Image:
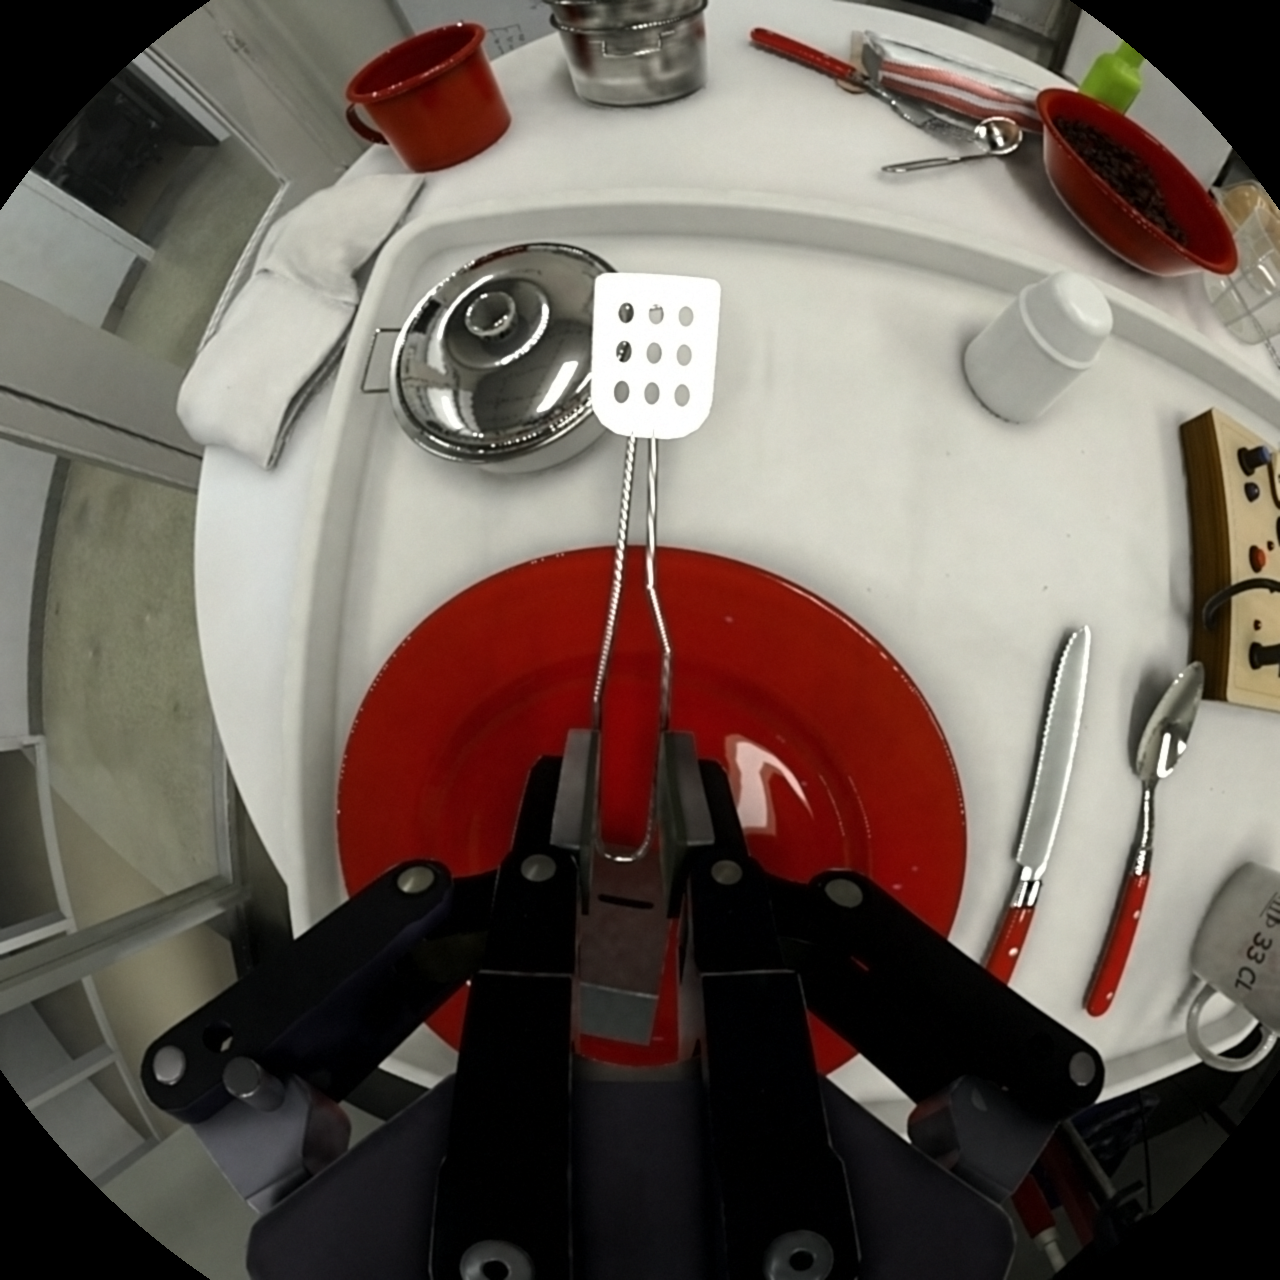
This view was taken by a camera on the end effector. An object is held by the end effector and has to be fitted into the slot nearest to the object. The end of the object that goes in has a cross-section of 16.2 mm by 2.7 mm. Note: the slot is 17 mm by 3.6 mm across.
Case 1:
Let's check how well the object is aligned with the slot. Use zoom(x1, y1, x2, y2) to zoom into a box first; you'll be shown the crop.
zoom(350, 590, 780, 1020)
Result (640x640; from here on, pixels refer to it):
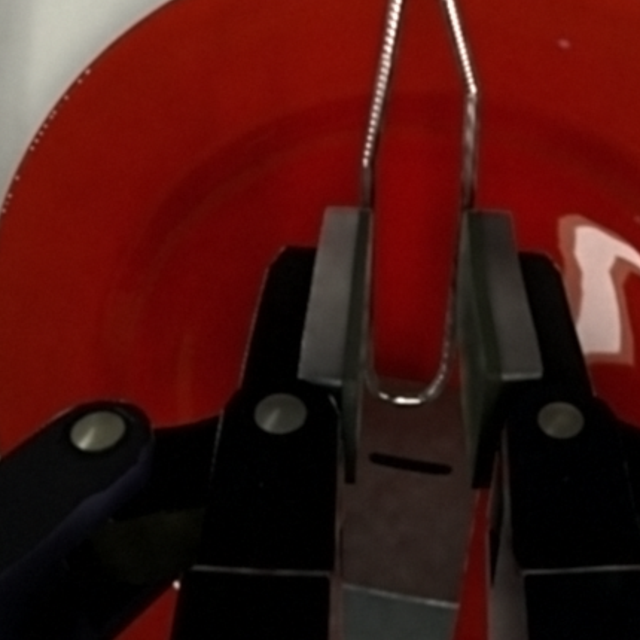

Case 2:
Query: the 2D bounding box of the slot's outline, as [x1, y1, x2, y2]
[368, 452, 452, 475]

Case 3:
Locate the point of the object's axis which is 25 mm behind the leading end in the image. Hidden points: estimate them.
(412, 282)

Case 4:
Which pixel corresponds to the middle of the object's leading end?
(403, 404)

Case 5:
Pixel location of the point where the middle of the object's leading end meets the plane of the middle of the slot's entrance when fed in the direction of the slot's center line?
(396, 492)

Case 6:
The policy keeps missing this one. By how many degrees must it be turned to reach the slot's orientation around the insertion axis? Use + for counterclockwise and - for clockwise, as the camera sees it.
-10°

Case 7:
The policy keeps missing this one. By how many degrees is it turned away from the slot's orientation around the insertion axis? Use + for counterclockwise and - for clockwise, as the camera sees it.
10°

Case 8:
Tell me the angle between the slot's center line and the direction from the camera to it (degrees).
45 degrees

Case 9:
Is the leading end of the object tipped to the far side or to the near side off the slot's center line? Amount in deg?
Near side, 1 degree

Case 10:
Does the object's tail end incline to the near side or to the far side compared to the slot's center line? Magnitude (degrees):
Far side, 1 degree

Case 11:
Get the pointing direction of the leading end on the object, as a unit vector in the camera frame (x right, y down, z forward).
[-0.07, 0.96, 0.26]

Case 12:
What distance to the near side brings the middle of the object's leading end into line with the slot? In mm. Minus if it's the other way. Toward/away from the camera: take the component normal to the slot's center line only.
-8

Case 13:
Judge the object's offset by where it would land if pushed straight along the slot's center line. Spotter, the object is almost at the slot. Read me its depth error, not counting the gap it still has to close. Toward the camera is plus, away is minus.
+8 mm

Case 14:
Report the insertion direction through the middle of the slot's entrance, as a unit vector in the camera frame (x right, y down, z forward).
[-0.08, 0.96, 0.28]

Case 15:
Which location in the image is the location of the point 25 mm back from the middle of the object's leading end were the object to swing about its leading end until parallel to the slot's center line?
(412, 284)

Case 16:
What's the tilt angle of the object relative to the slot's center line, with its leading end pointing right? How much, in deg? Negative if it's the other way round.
0

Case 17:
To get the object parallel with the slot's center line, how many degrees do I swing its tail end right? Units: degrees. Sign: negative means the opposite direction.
0

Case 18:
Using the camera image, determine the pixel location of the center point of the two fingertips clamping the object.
(414, 253)

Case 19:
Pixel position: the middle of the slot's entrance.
(409, 464)
